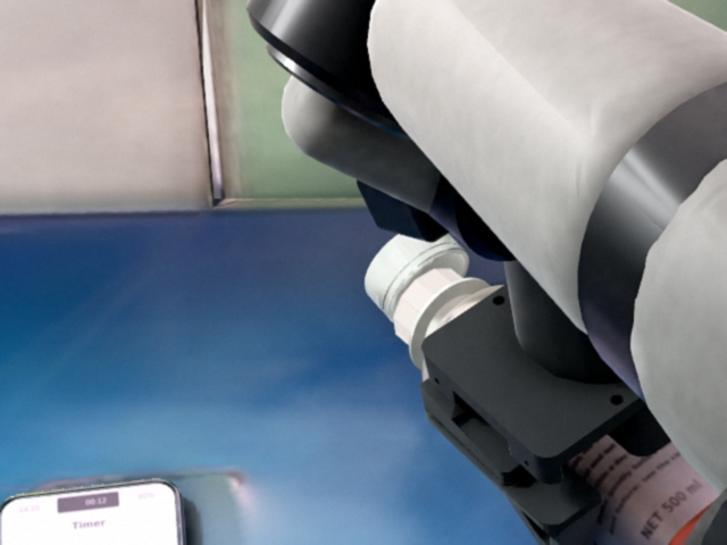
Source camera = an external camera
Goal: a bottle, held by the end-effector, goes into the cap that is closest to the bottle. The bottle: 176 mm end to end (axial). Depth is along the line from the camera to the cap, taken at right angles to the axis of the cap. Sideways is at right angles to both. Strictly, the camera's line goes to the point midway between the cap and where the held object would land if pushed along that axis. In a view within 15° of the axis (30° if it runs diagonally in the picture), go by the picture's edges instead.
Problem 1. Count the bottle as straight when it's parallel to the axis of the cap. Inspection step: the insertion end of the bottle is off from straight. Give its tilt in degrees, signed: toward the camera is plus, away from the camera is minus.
-13°
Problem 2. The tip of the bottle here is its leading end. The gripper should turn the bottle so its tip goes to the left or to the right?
So the tip goes to the right.
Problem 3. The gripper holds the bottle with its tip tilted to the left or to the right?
The tip is tilted to the left.
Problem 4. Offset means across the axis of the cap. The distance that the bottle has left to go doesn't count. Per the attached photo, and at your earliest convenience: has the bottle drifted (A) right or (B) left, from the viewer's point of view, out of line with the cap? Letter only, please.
B
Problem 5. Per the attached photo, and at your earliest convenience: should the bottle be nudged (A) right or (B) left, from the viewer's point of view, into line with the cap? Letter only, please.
A
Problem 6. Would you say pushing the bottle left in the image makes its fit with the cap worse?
Yes
